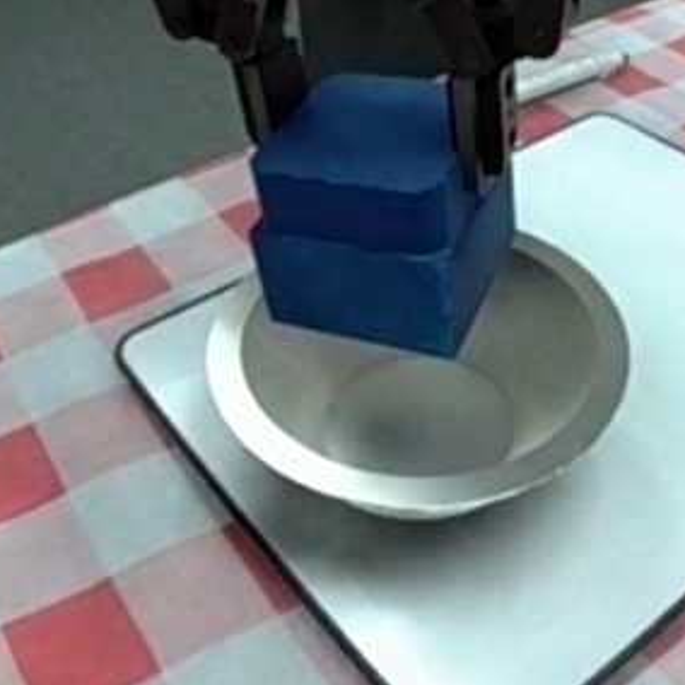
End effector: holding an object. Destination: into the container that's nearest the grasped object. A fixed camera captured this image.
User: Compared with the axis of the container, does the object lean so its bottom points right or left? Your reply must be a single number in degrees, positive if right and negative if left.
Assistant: 6
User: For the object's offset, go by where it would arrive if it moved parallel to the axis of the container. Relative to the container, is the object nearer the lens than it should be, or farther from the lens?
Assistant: Farther
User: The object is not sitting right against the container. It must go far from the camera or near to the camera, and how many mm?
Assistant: Near to the camera, by 18.0 mm.
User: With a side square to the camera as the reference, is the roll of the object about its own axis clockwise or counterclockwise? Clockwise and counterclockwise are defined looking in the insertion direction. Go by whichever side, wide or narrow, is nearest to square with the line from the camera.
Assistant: Clockwise
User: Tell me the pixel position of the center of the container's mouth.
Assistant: [419, 335]
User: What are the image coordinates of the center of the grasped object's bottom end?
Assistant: [397, 278]
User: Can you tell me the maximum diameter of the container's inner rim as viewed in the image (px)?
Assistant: 356
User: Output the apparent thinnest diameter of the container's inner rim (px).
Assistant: 246
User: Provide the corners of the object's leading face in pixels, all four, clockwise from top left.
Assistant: [351, 210], [517, 234], [455, 363], [268, 323]
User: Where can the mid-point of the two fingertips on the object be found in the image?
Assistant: [380, 159]
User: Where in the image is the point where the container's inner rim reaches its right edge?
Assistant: [596, 332]
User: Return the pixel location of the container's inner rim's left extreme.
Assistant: [241, 335]
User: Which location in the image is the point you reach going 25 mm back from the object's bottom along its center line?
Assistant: [388, 217]
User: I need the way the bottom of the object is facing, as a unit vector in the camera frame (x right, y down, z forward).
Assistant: [0.17, 0.80, 0.58]
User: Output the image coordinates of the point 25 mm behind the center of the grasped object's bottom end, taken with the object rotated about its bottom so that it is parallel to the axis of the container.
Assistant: [396, 216]
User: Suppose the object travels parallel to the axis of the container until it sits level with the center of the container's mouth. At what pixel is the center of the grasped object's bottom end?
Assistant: [398, 299]
